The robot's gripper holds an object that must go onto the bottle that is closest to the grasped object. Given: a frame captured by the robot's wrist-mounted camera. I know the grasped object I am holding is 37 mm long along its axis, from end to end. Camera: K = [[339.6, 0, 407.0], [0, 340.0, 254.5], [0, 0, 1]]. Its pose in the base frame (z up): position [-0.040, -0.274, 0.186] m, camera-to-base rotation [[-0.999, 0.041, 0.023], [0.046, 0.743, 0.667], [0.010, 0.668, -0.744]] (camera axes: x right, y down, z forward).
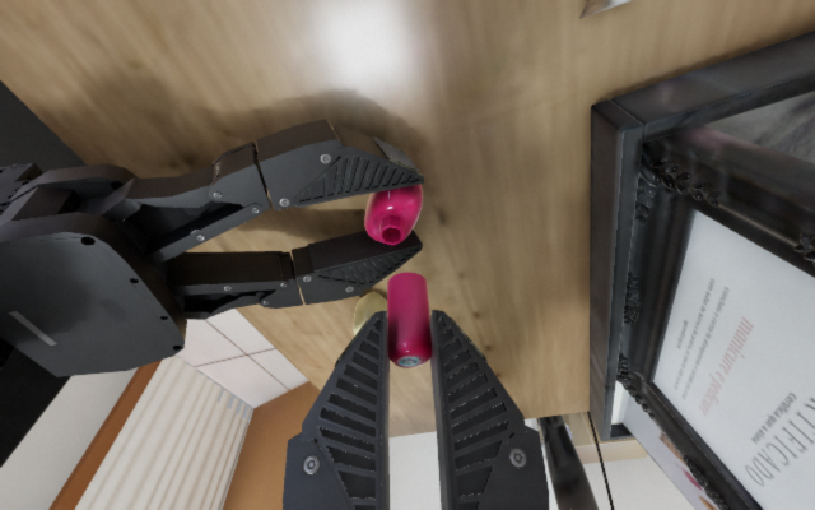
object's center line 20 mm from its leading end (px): [408, 322]
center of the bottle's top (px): [391, 235]
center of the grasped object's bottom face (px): [407, 283]
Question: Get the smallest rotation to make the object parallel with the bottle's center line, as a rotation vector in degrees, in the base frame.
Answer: [7, 1, 0]
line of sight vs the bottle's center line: 39°
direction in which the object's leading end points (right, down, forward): [-0.04, -0.75, 0.66]
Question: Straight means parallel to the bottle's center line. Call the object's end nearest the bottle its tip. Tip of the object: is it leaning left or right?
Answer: Left.
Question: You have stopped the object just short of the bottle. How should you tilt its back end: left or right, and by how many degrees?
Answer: Left, 2°
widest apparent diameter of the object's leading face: 40 px
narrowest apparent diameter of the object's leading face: 24 px
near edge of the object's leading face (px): [407, 271]
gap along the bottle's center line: 33.0 mm
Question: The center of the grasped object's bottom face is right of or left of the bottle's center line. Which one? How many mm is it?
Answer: 7.8 mm right
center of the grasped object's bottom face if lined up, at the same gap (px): [389, 281]
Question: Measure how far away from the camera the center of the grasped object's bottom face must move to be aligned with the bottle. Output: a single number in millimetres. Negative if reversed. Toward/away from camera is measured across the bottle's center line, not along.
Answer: -1.2
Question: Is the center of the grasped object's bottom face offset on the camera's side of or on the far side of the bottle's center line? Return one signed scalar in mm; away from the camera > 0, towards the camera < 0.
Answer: 1.2
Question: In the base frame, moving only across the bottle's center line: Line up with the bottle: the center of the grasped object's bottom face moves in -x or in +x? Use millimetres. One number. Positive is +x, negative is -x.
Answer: 7.7
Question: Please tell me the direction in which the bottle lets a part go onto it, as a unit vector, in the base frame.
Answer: [0.00, 0.00, -1.00]
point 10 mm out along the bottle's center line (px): [391, 248]
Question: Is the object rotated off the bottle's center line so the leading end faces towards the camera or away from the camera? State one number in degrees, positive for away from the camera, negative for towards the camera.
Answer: -6
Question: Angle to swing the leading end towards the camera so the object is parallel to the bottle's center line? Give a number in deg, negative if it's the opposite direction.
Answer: -6
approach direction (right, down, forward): [-0.01, -0.67, 0.74]
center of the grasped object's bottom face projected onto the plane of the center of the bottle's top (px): [406, 237]
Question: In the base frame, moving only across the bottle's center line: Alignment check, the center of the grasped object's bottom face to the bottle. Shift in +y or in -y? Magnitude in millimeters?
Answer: 1.8 mm -y
